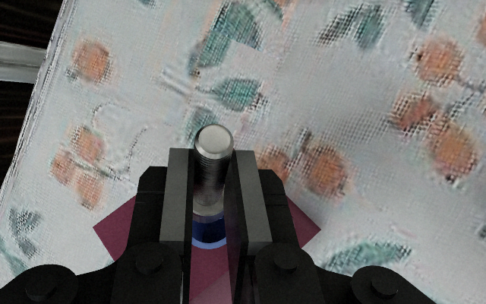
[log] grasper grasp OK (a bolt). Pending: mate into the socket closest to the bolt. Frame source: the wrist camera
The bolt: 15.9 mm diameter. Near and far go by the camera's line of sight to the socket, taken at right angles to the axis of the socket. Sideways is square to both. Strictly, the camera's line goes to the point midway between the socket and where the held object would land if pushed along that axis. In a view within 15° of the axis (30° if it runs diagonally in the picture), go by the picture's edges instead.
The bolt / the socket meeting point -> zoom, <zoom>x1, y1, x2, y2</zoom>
<zoom>80, 110, 260, 290</zoom>
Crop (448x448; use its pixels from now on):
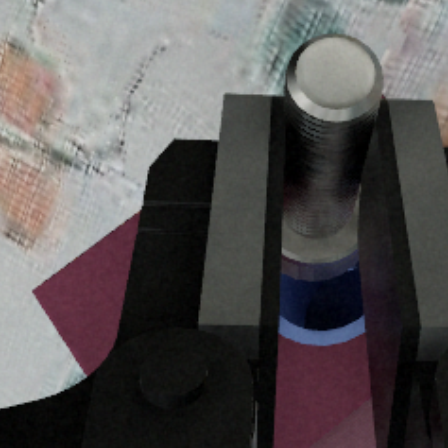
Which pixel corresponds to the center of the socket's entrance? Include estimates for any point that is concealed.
(324, 267)
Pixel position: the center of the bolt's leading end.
(312, 226)
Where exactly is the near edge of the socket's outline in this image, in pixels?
(356, 320)
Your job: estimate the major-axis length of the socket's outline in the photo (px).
130
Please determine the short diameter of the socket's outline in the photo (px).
120
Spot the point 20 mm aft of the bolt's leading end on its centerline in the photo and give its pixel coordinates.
(320, 175)
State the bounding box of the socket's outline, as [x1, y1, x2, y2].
[261, 207, 388, 331]
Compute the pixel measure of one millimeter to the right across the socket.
7.4
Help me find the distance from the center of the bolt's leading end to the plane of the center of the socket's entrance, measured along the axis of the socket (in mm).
3.5
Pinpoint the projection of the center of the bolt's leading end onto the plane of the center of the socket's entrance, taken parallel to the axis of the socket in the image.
(317, 234)
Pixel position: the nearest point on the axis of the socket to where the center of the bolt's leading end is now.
(319, 260)
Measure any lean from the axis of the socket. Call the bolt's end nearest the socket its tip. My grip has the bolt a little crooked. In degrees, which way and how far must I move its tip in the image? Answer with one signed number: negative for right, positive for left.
-11°
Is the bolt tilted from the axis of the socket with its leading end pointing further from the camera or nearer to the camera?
further
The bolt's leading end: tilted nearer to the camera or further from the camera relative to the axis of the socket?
further
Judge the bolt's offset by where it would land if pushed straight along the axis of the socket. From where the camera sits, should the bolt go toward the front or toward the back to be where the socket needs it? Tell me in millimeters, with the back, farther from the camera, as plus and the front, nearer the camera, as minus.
-4.7 mm
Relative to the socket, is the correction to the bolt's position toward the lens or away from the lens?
Toward the lens
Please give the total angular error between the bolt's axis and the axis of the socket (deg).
14
